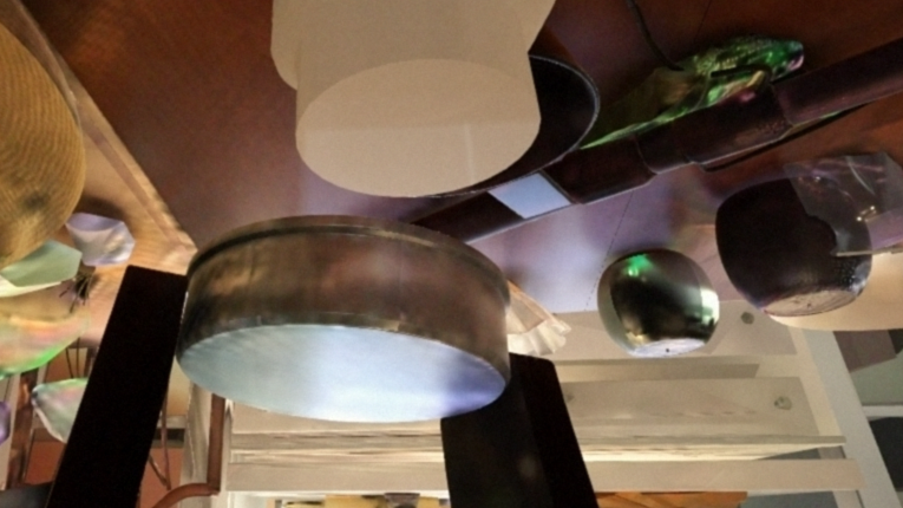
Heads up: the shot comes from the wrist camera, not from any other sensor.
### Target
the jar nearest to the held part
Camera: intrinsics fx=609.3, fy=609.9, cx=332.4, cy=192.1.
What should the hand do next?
Tilt the held part's tail end 4° right and 5° farther from the camera, pivoting on its leading end. Move the held part 11 mm right. Then slide it straight on.
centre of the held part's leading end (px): (345, 295)
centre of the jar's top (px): (415, 139)
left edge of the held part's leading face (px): (191, 290)
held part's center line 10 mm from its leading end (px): (340, 367)
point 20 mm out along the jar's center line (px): (424, 258)
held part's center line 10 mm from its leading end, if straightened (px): (346, 369)
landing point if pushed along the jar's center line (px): (343, 141)
